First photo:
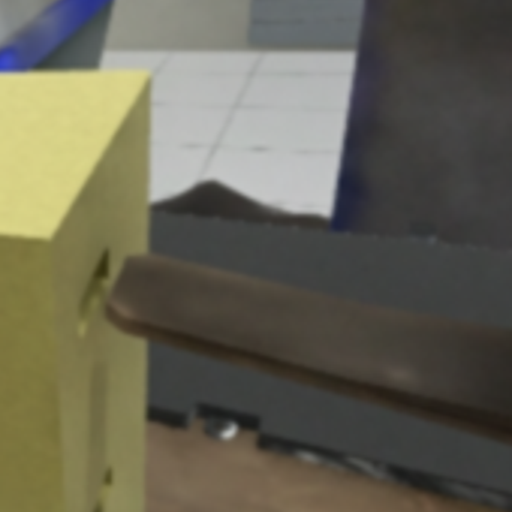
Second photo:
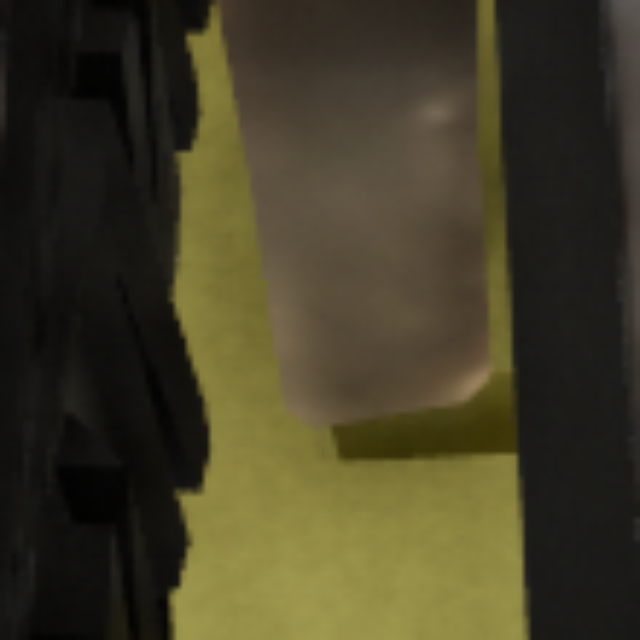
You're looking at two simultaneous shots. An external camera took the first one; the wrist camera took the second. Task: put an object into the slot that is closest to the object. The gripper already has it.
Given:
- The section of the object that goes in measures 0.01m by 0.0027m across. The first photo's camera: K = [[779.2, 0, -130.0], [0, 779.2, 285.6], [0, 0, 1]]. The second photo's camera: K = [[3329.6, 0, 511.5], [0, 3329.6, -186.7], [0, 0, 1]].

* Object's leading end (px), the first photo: (115, 286)
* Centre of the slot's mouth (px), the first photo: (94, 291)
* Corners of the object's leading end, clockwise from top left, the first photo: (128, 250), (126, 266), (100, 323), (101, 307)
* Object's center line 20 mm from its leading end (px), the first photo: (338, 338)
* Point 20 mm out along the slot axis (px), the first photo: (325, 317)
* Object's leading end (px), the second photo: (386, 395)
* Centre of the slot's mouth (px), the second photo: (435, 415)
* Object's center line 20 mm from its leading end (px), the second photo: (365, 174)
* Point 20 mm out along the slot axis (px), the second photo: (398, 247)
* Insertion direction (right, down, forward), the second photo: [0.06, 0.52, 0.85]
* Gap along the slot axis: 0.1 cm
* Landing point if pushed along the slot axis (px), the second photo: (389, 406)
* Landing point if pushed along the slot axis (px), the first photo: (100, 284)
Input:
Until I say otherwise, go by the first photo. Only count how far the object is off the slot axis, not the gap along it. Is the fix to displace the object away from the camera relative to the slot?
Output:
No
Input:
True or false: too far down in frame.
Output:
False
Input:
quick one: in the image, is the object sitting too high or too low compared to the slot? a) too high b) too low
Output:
a
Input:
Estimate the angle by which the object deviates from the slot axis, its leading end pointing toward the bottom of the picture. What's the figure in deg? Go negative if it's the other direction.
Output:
-7
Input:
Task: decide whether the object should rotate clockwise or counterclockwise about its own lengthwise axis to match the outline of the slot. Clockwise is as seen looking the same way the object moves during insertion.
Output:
Clockwise
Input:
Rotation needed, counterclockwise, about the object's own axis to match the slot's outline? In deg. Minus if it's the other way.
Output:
-9
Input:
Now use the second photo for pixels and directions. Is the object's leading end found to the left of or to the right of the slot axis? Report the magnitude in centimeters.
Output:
0.2 cm left
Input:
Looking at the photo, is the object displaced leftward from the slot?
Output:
Yes
